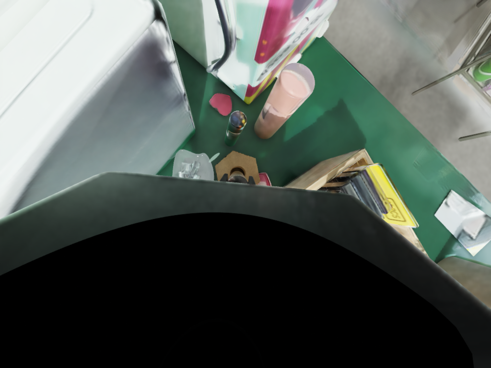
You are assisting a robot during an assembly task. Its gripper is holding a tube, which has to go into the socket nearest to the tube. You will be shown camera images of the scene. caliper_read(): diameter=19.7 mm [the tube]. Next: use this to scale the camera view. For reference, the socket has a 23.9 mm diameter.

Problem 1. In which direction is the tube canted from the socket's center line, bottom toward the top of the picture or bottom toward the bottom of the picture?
Up
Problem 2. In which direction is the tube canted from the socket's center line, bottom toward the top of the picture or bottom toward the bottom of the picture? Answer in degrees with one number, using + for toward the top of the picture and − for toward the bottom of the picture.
8
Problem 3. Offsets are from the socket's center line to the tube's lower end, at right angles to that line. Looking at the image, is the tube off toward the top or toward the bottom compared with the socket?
It's off toward the bottom of the image.
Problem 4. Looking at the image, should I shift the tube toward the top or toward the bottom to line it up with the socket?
Shift it toward the top of the image.
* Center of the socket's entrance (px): (237, 173)
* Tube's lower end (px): (237, 177)
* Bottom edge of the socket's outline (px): (237, 181)
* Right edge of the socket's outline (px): (245, 174)
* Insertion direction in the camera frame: [-0.12, 0.02, 0.99]
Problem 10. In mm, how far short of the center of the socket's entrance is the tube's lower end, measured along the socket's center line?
Hard to tell when looking along the axis: about 5 to 31 mm. A side view would help.
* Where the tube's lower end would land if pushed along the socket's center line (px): (236, 178)
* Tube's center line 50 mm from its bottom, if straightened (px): (240, 175)
